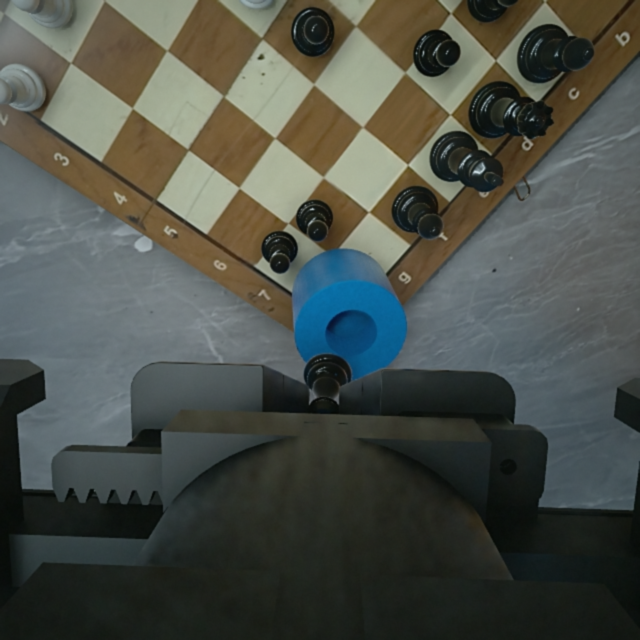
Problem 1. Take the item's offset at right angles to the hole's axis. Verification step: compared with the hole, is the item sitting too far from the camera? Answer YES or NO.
YES

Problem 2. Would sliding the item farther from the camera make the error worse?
Yes

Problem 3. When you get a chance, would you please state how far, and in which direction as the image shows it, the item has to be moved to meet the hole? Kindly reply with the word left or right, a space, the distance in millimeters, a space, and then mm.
right 12.2 mm

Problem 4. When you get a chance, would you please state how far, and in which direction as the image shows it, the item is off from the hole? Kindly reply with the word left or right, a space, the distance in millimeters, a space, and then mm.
left 12.2 mm

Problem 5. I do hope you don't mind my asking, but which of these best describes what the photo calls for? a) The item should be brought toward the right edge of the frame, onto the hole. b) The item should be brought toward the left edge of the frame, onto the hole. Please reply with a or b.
a

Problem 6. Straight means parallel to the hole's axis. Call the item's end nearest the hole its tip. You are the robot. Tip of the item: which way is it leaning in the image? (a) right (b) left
a

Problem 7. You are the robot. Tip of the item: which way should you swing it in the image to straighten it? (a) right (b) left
b

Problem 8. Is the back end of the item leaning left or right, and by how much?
Left, 8.6°
